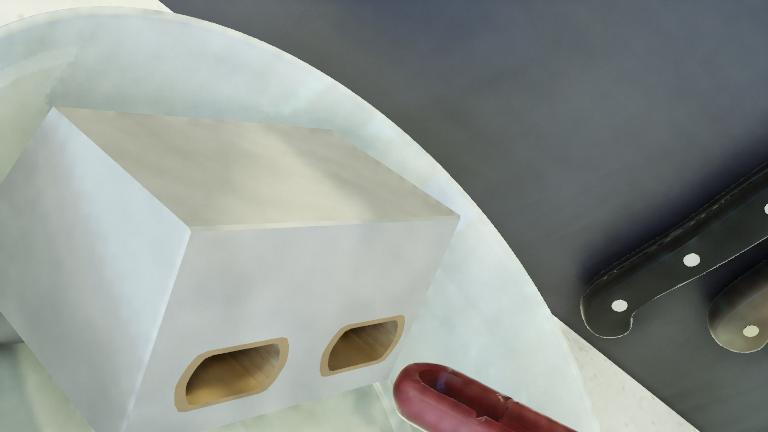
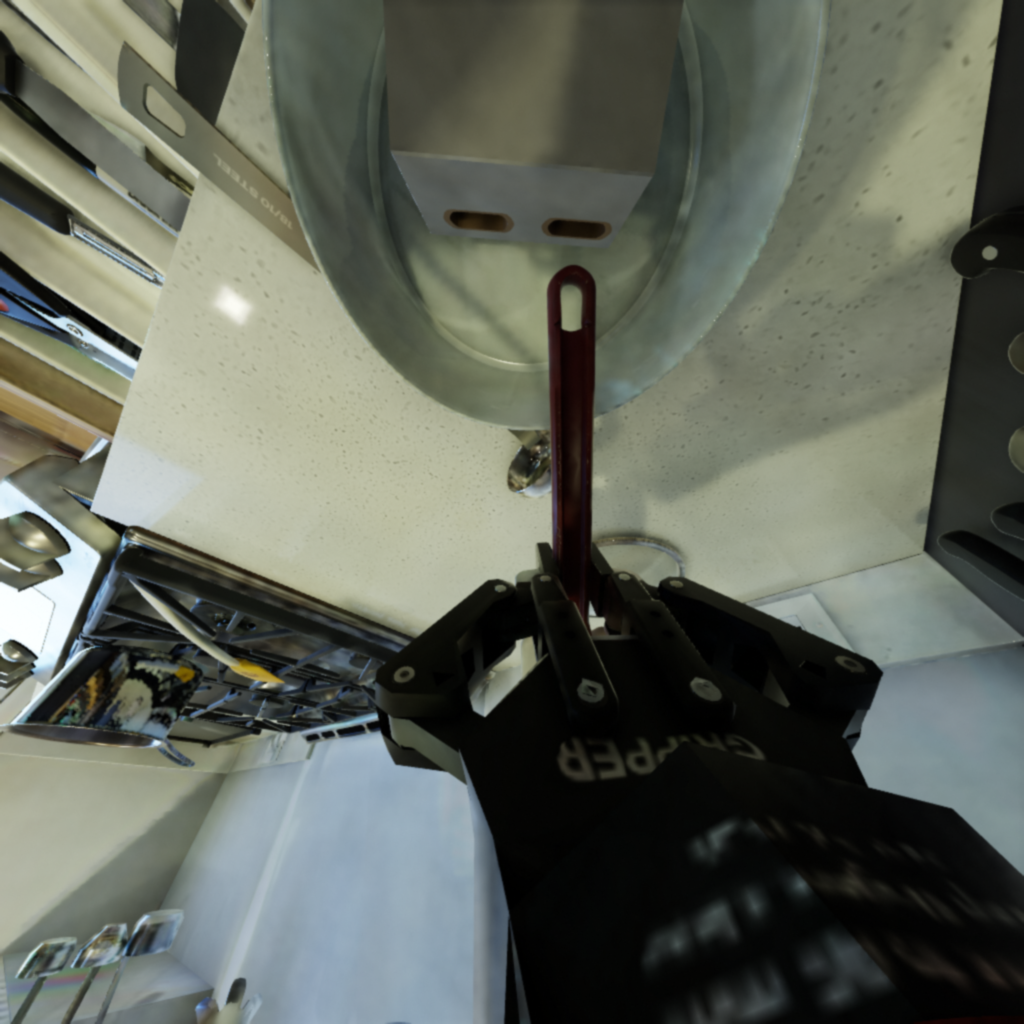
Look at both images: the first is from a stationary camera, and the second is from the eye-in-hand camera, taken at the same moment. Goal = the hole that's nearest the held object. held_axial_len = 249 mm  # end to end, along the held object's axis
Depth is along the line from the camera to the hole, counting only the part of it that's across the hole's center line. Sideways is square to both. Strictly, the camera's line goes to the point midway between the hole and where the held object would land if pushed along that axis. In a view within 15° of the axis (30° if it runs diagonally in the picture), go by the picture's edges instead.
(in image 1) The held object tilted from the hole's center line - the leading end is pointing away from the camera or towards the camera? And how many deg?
0°

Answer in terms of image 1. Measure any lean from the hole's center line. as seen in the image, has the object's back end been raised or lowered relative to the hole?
it's been raised.

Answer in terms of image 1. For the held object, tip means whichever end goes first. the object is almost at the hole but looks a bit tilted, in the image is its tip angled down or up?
its tip is angled down.
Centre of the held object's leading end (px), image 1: (400, 377)
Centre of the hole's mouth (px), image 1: (364, 345)
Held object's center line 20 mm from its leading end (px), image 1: (476, 418)
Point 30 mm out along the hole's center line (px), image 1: (459, 426)
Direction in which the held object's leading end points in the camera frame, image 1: [-0.79, -0.33, 0.51]
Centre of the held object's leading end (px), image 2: (571, 267)
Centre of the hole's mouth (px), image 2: (576, 229)
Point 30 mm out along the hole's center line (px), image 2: (566, 316)
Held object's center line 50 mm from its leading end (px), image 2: (571, 395)
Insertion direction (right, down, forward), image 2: [0.07, -0.94, -0.33]
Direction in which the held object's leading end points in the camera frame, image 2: [-0.03, -0.98, -0.17]
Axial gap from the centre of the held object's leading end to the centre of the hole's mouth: 12.4 mm
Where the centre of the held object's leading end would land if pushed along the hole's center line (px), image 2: (575, 229)
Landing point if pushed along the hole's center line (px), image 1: (362, 345)
